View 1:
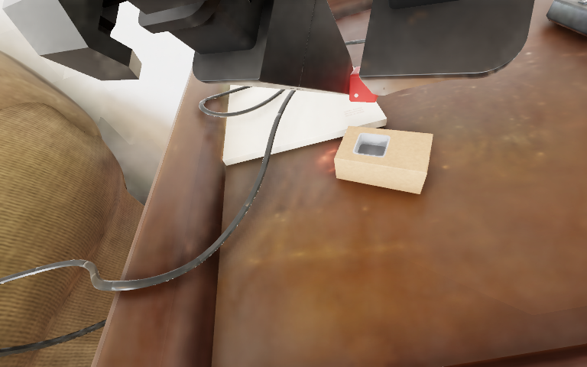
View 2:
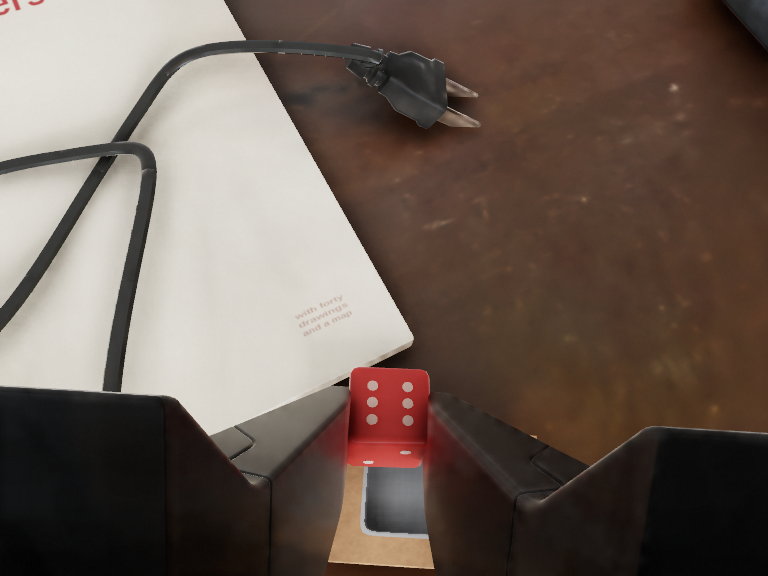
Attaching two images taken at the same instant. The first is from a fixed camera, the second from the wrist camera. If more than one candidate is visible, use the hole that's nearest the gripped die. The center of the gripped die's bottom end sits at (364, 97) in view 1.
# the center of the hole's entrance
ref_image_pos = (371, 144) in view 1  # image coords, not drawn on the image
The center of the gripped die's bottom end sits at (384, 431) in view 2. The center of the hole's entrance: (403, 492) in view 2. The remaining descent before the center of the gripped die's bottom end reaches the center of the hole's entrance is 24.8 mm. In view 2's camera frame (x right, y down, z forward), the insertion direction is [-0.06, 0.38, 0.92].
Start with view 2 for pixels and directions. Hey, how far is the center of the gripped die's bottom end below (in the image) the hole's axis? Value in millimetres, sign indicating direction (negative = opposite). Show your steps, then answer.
Leading end at (384, 431), hole at (403, 492)
Gap along the axis ≈ 24.8 mm
Pushed straight in, it lands at (377, 448)
Its miss has a component of 43.6 px up in the image
Scale that way ≈ 4.64 px/mm
Offset = 43.6 / 4.64 = 9.4 mm
=> -9.4
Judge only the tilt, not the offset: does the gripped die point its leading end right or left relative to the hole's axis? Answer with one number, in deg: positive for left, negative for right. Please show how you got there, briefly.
Leading end at (384, 431)
10 mm back along its center line: (388, 411)
If it were straight, that would be at (387, 422)
The difference has a component of 0.7 px right
At about 5.74 px/mm, that's 0.7 / 5.74 = 0.1 mm
Its tail end leans asin(0.1 / 10) = 1° that way, so its leading end points left
=> +1
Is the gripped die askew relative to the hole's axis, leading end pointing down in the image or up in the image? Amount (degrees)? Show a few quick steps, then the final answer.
Leading end at (384, 431)
10 mm back along its center line: (388, 411)
If it were straight, that would be at (387, 422)
The difference has a component of 11.0 px up in the image
At about 5.8 px/mm, that's 11.0 / 5.8 = 1.9 mm
Its tail end leans asin(1.9 / 10) = 11° that way, so its leading end points down in the image
=> Down, 11°
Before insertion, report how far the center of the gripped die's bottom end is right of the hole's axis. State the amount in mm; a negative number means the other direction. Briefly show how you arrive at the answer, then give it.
Leading end at (384, 431), hole at (403, 492)
Gap along the axis ≈ 24.8 mm
Pushed straight in, it lands at (377, 448)
Its miss has a component of 26.2 px left
Scale that way ≈ 4.44 px/mm
Offset = 26.2 / 4.44 = 5.9 mm
=> -5.9
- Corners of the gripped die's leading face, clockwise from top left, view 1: (354, 92), (380, 92), (376, 103), (348, 102)
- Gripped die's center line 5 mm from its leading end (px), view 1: (365, 88)
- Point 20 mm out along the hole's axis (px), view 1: (372, 116)
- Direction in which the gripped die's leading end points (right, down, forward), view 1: [0.14, 0.74, 0.66]
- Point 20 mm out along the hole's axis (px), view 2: (413, 486)
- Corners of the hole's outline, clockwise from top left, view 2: (369, 451), (441, 456), (439, 535), (363, 530)
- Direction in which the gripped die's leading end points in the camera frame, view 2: [-0.07, 0.55, 0.83]
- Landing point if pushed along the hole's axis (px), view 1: (364, 133)
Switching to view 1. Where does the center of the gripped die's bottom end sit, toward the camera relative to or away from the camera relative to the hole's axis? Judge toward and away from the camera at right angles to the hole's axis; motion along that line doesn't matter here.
Away
